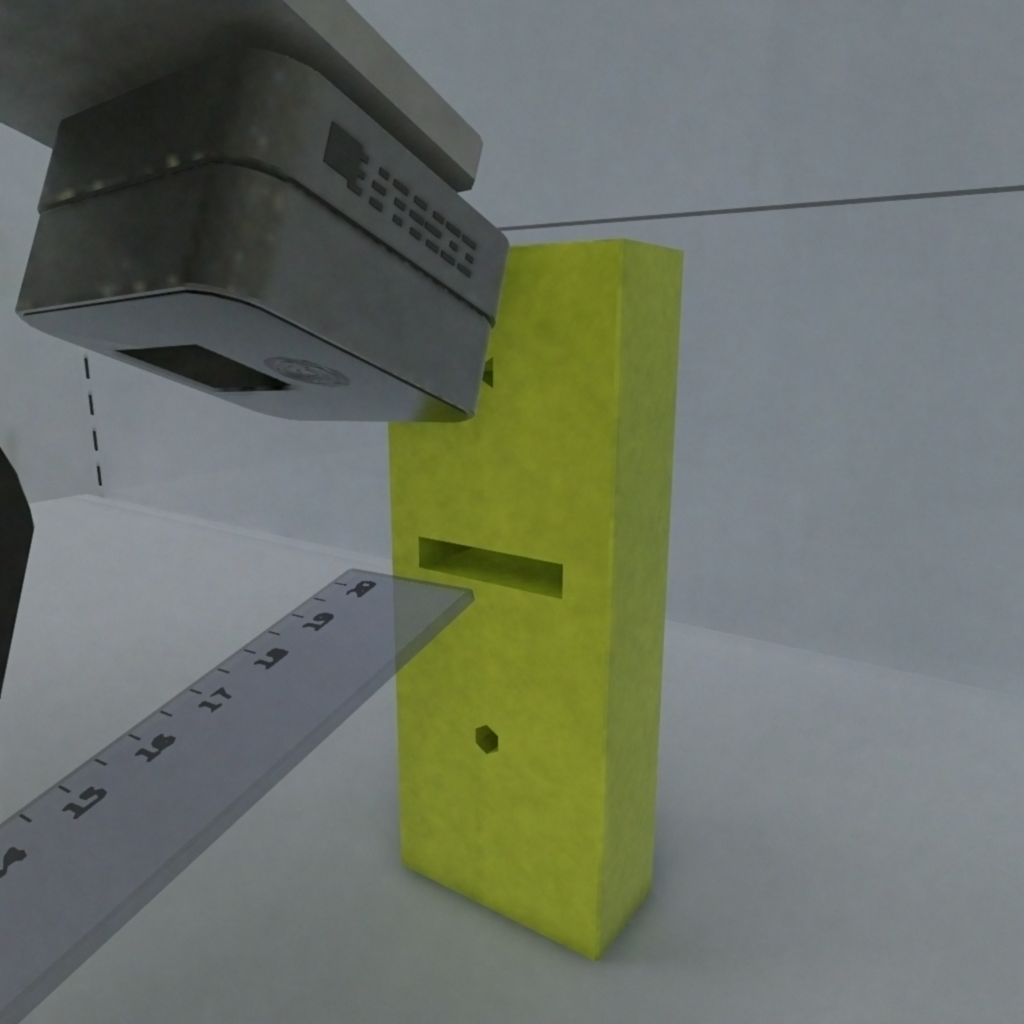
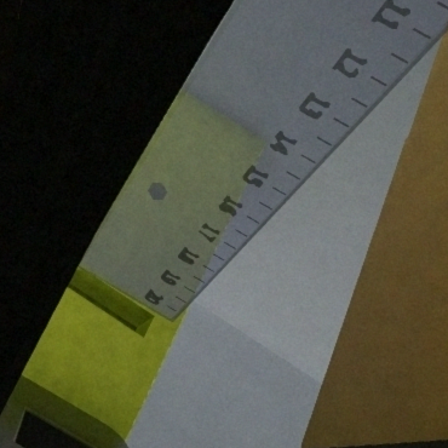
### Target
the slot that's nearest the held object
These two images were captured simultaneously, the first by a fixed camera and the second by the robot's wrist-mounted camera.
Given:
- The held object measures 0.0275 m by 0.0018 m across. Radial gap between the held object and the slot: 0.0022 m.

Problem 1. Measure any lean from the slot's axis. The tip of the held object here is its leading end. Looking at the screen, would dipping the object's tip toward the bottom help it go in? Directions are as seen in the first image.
Yes
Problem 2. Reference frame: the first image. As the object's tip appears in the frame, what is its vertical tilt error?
Tip tilted up
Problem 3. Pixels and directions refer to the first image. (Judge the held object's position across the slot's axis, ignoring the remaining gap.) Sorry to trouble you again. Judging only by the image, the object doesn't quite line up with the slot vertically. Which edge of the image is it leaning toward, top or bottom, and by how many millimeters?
Top, 2.2 mm
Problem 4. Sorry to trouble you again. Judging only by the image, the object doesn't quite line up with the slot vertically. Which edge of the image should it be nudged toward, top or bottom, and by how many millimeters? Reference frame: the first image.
Bottom, 2.2 mm
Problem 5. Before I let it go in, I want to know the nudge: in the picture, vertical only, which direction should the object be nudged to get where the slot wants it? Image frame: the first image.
Down
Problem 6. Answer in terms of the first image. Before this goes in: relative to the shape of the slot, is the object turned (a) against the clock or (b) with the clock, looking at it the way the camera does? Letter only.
a
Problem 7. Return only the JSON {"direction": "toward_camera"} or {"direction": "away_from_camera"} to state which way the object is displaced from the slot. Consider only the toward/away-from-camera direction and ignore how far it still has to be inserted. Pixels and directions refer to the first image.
{"direction": "away_from_camera"}
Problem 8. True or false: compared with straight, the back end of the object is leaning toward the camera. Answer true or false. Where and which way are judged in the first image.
false
